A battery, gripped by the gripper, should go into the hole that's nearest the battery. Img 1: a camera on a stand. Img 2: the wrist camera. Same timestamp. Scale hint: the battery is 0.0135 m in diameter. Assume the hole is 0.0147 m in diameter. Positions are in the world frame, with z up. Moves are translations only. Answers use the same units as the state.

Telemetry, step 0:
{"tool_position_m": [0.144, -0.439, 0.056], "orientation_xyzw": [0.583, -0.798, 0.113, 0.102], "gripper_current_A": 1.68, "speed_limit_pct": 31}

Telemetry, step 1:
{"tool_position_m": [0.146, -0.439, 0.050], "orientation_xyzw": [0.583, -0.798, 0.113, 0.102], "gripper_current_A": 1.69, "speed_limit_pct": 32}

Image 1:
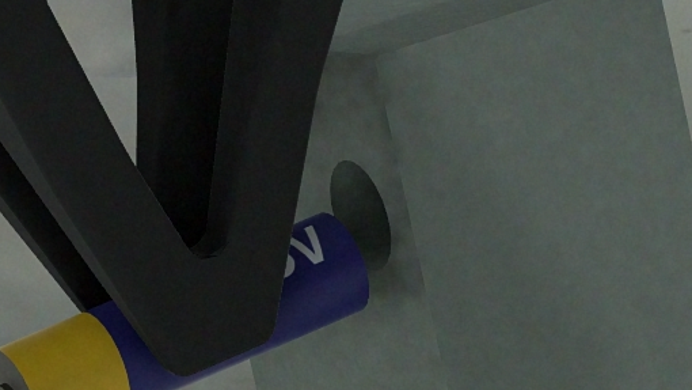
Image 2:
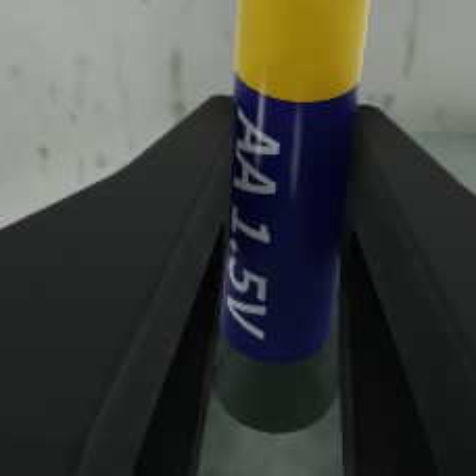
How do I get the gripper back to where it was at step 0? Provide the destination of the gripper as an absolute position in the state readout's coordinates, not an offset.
[0.144, -0.439, 0.056]
